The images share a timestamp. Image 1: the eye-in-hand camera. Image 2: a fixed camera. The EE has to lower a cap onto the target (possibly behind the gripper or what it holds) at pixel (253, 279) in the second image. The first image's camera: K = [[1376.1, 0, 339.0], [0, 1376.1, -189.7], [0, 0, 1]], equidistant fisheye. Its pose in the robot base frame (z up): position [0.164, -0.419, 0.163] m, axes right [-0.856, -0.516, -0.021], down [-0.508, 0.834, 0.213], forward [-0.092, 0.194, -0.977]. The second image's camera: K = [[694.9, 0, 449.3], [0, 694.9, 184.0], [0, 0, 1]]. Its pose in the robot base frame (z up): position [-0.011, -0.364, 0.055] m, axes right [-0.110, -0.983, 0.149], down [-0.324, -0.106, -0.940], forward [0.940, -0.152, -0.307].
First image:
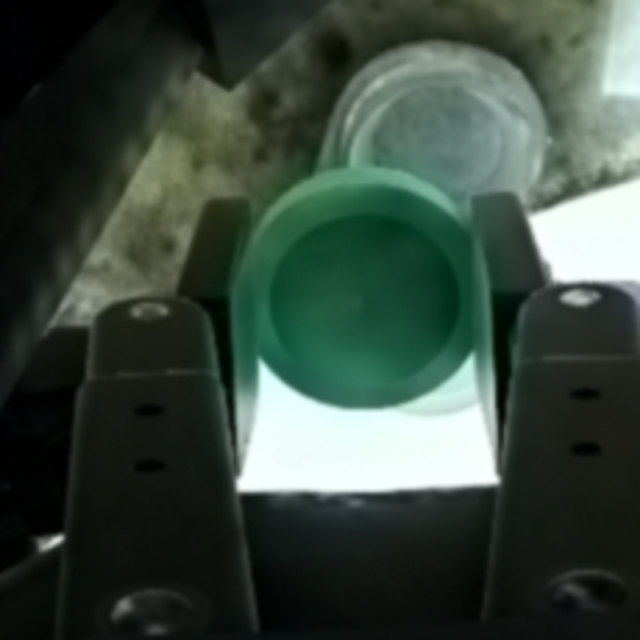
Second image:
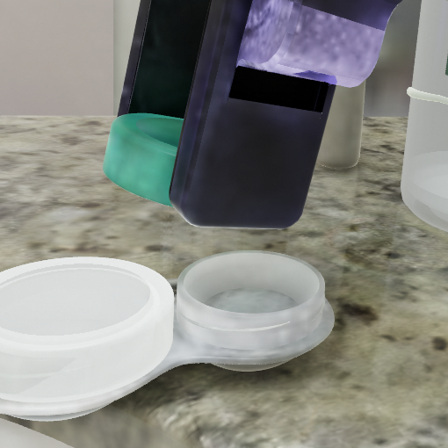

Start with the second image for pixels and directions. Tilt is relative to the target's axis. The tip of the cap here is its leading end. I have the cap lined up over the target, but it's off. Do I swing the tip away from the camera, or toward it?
Away from the camera.
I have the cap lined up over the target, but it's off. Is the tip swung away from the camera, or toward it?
Toward the camera.
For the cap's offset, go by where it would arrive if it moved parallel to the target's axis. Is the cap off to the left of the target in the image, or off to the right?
It's off to the left.
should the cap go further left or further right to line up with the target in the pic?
further right
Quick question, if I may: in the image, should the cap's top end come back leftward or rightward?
It should come back 11° leftward.
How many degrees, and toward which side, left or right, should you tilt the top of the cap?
11 degrees, left
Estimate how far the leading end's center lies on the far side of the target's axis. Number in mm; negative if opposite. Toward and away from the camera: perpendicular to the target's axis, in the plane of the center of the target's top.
6
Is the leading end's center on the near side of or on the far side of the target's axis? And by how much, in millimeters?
6 mm to the far side
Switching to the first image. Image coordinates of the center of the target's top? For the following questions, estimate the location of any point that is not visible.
x=438, y=165
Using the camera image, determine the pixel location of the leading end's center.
x=363, y=277
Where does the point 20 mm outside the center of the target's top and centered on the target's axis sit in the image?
x=445, y=238
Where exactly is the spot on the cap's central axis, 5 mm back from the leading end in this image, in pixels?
x=364, y=291
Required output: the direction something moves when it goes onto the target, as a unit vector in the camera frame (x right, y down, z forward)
[0.02, -0.21, 0.98]
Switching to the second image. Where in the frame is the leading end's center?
x=193, y=185
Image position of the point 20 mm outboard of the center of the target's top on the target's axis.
x=260, y=179
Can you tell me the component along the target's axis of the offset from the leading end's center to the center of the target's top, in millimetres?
16
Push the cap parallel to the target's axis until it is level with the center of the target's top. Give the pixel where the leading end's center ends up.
x=190, y=263
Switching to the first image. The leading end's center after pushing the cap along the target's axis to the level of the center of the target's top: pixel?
x=364, y=218
